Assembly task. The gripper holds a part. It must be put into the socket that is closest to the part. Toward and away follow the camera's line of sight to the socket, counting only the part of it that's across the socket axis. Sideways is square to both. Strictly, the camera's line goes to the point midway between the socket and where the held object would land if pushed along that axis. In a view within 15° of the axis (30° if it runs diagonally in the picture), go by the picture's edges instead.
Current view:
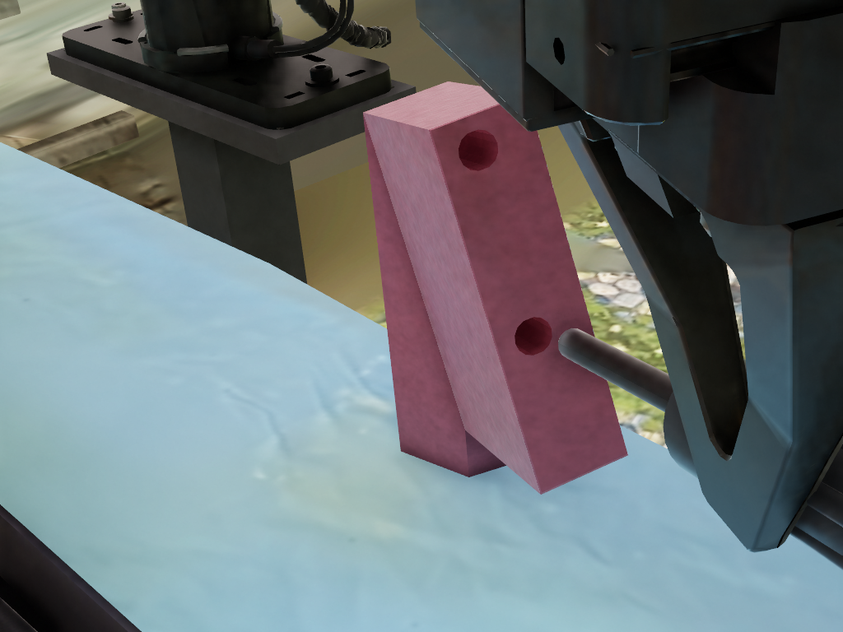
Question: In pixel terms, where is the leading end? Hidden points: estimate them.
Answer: x=569, y=341
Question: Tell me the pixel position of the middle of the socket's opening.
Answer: x=533, y=336
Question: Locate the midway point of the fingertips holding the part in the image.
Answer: x=807, y=501
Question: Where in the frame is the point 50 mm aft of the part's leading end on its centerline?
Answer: x=697, y=413
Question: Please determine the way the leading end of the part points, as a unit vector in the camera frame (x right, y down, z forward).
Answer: [-0.33, -0.22, 0.92]
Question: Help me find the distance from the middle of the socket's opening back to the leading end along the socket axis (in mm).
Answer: 17 mm
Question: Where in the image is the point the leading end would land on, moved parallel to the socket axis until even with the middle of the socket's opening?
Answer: x=536, y=323
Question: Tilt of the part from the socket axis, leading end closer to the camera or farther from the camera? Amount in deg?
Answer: closer, 1°
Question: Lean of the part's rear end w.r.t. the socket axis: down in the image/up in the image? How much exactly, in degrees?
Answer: 0°
